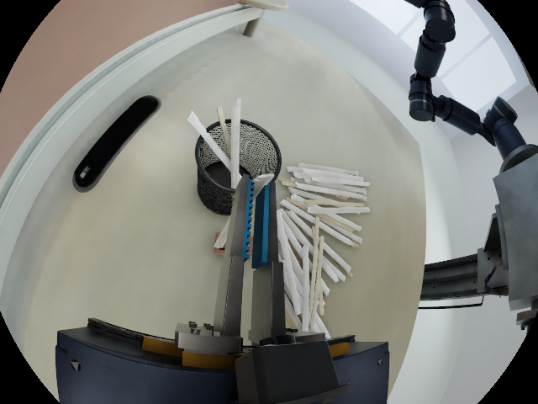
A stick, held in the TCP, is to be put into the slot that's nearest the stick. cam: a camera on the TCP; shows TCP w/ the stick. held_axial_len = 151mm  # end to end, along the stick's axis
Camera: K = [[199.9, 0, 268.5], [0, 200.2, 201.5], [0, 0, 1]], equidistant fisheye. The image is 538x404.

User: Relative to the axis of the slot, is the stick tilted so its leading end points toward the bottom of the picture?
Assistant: Yes
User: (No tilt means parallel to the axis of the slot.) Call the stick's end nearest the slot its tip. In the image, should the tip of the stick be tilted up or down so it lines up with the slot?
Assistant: up
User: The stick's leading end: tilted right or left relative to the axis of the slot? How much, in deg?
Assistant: Left, 4 degrees
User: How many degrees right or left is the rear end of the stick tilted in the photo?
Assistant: 4° right.
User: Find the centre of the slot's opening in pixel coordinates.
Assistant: (222, 248)
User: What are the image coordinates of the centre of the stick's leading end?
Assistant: (217, 247)
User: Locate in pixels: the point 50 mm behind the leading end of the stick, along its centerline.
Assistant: (226, 233)
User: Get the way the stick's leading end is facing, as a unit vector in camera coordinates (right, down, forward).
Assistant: [-0.39, 0.46, 0.80]
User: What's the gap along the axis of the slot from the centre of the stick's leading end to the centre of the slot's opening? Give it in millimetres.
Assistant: Unclear when looking along the axis: about 0 to 20 mm. A look from the side would settle it.
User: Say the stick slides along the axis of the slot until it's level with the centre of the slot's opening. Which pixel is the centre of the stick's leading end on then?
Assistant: (217, 247)
